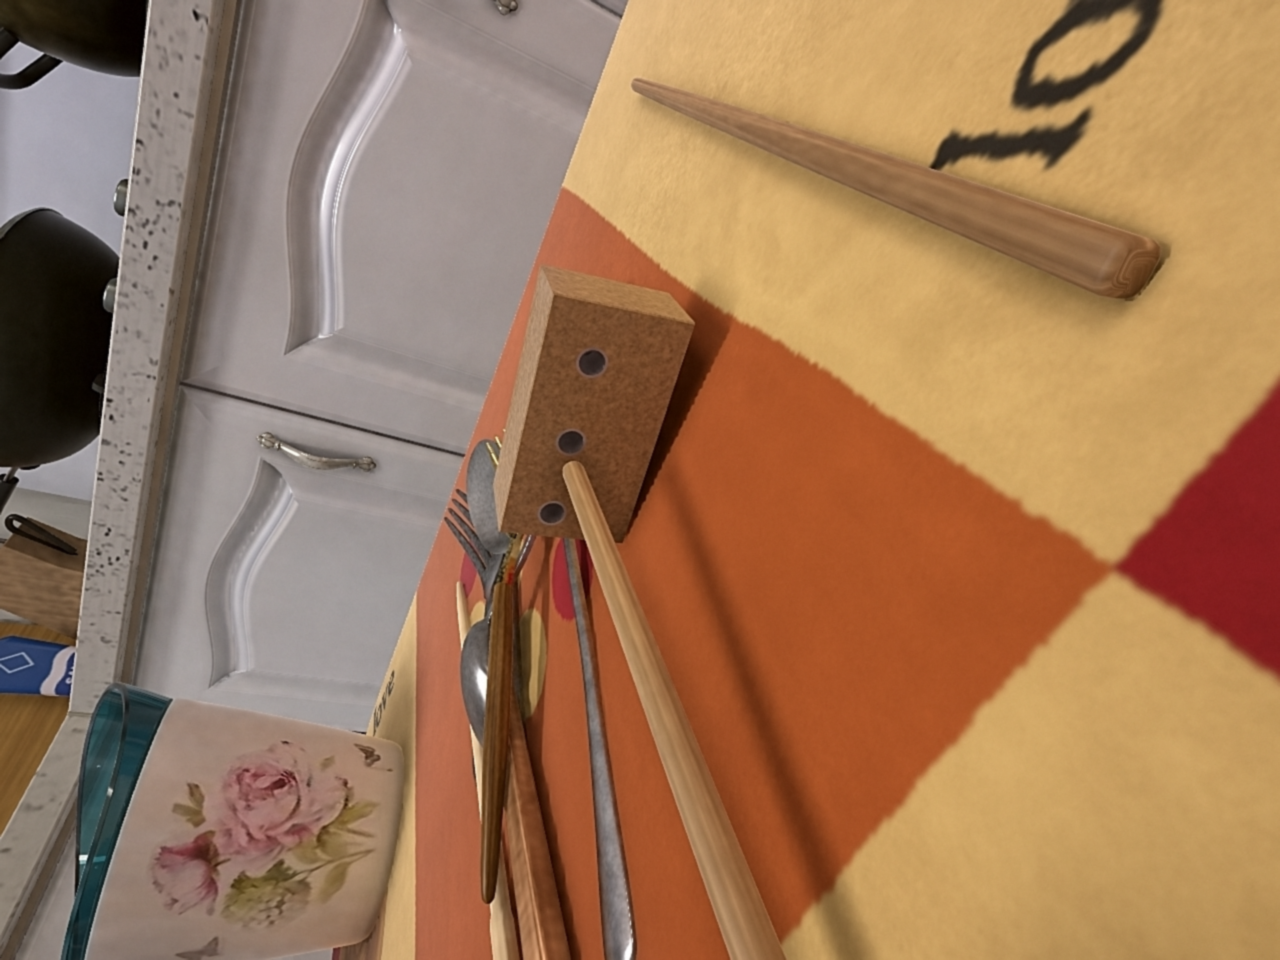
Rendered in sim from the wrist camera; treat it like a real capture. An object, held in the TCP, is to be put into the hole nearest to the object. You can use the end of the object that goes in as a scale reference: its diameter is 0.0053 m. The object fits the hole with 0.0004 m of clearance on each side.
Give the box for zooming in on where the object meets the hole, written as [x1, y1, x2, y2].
[500, 410, 630, 540]
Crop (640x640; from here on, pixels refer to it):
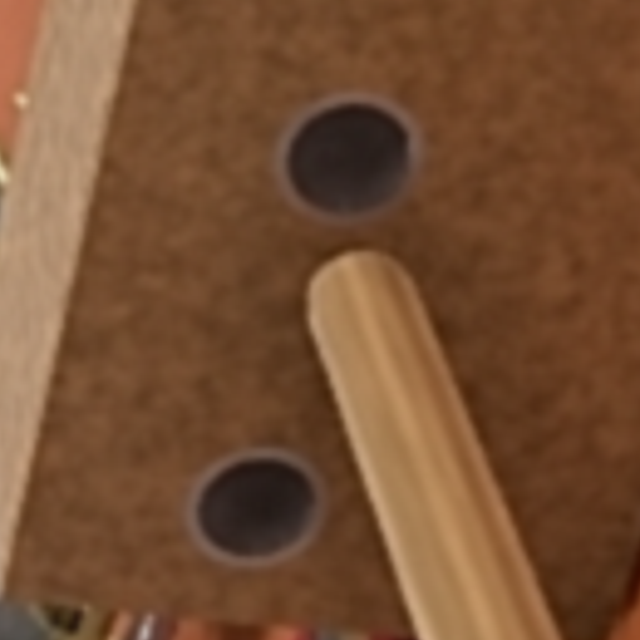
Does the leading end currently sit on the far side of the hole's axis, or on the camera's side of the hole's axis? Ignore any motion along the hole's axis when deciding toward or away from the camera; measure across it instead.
Far side
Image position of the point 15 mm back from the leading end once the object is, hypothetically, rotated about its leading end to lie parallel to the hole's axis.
[408, 458]
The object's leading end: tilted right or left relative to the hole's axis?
Left
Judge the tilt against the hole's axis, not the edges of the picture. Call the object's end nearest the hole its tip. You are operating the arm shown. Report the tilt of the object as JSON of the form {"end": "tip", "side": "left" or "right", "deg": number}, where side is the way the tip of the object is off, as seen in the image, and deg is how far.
{"end": "tip", "side": "left", "deg": 2}
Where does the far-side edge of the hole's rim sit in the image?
[366, 211]
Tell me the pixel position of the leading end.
[355, 285]
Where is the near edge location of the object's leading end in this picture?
[342, 244]
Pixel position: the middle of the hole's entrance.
[349, 159]
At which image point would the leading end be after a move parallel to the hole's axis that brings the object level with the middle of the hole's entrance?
[337, 227]
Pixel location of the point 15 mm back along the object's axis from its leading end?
[430, 485]
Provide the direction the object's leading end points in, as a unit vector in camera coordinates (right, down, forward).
[-0.30, -0.61, 0.74]
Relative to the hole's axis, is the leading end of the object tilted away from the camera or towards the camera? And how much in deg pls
7° towards
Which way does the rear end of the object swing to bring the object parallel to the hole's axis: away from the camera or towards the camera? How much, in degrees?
7° towards
